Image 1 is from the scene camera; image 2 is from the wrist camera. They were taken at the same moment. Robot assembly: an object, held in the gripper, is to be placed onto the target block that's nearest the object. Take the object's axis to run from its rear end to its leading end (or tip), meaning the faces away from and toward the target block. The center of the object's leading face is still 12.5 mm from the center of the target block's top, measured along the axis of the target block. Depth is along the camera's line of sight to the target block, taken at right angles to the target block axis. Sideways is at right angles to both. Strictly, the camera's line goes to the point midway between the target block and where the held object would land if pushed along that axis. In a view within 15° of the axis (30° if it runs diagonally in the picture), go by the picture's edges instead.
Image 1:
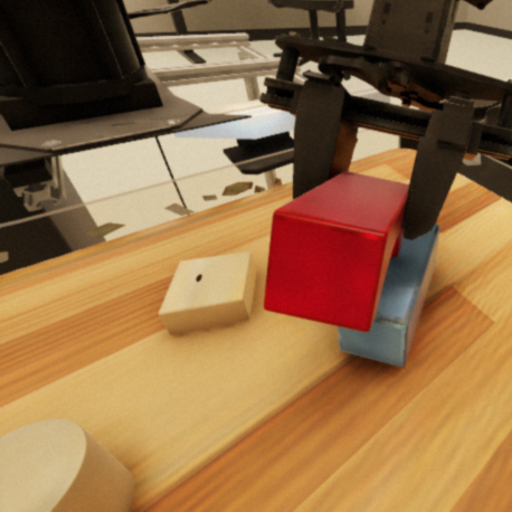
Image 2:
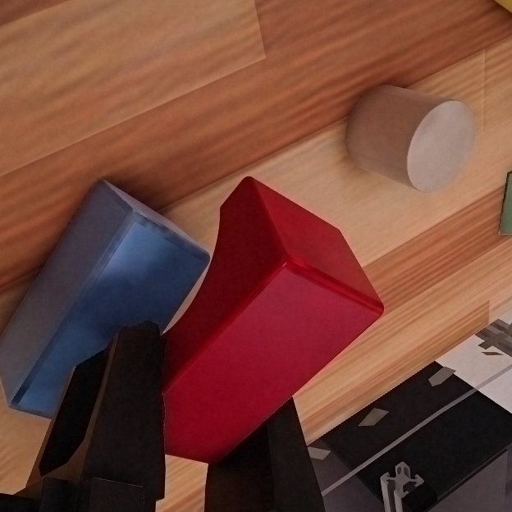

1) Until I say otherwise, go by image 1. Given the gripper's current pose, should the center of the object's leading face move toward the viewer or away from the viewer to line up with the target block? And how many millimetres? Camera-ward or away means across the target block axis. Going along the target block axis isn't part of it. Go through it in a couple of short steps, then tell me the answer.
Image 1: leading end at (348, 273), target block at (395, 257)
Image 2: leading end at (215, 289), target block at (114, 332)
Let g be the gap along the axis, d the offset away from image 1's camera, and s the offset to the right in image 1
s ≈ -18.2 mm
In image 1 it looks -5.7 mm out along the axis: 0.71 g + 0.7 d + 0.06 s = -5.7
In image 2 it looks 26.3 mm across the axis (right is positive): -0.65 d - 0.76 s = 26.3
Solving: g = 12.4 mm, d = -19.2 mm
Answer: away, 19.2 mm
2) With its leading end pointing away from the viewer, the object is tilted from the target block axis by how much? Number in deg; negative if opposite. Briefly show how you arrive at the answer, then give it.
If it were straight, the object would be seen about 43° from end-on
It's seen about 61° from end-on
Its rear end leans 61 - 43 = 18° away from the viewer, so its leading end points toward the viewer
Answer: -18
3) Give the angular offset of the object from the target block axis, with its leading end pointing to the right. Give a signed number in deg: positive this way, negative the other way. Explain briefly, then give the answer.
Leading end at (348, 273)
20 mm back along its center line: (356, 221)
If it were straight, that would be at (344, 230)
The difference has a component of 10.8 px to the right
At about 3.11 px/mm, that's 10.8 / 3.11 = 3.5 mm
Its rear end leans asin(3.5 / 20) = 10° that way, so its leading end points to the left
Answer: -10
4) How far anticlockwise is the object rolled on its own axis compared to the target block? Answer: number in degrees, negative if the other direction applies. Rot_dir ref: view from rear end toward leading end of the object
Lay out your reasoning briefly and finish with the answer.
Across its leading end, its midline runs from (307, 265) to (388, 282)
Matched to the target block, that would run from (309, 263) to (387, 284)
So it's rolled about 7° anticlockwise
Answer: +7
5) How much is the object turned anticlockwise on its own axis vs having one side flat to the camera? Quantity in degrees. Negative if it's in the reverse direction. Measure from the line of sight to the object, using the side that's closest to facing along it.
-12
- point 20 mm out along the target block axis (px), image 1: (396, 221)
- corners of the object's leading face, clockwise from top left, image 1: (335, 235), (400, 249), (368, 337), (261, 314)
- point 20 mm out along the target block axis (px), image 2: (142, 373)
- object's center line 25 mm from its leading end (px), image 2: (239, 365)
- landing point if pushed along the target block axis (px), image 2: (194, 269)
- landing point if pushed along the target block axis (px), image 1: (349, 297)
